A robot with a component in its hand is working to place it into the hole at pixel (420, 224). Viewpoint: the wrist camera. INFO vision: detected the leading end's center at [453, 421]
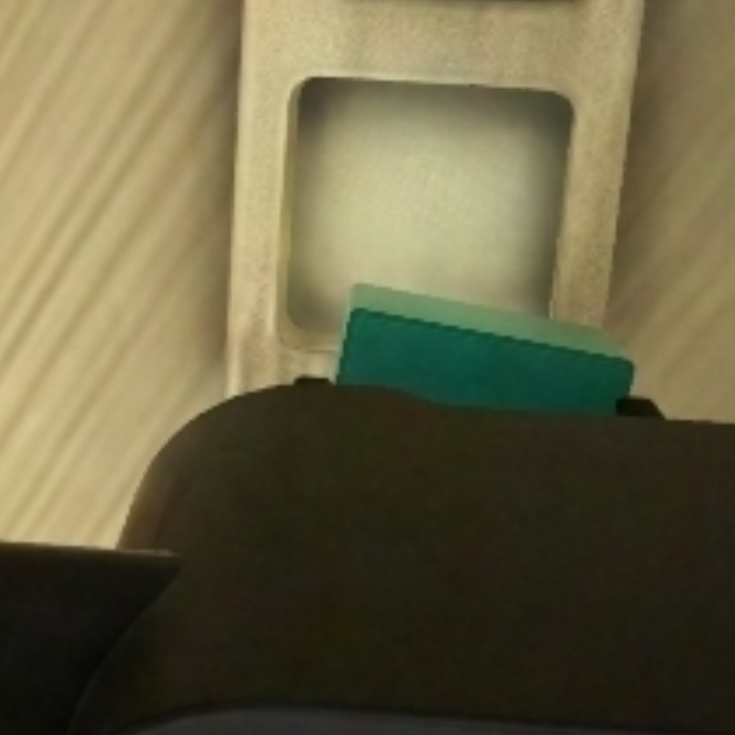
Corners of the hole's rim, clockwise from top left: [289, 73], [580, 92], [547, 372], [272, 347]
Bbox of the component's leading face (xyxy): [306, 279, 607, 559]
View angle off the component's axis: 13°
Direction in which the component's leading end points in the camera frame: [0.08, -0.23, 0.97]
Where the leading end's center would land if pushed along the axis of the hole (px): [458, 383]
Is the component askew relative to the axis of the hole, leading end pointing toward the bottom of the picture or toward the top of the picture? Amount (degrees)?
Down, 3°
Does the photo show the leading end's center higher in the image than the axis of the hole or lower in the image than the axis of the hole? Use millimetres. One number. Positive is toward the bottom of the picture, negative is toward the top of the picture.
+22.9
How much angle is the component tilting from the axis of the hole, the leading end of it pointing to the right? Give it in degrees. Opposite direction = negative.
-5
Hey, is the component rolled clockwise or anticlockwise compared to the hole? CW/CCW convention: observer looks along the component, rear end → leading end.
Clockwise
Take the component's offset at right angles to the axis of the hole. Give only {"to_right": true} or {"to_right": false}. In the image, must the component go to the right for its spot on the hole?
{"to_right": false}
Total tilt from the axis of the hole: 6°
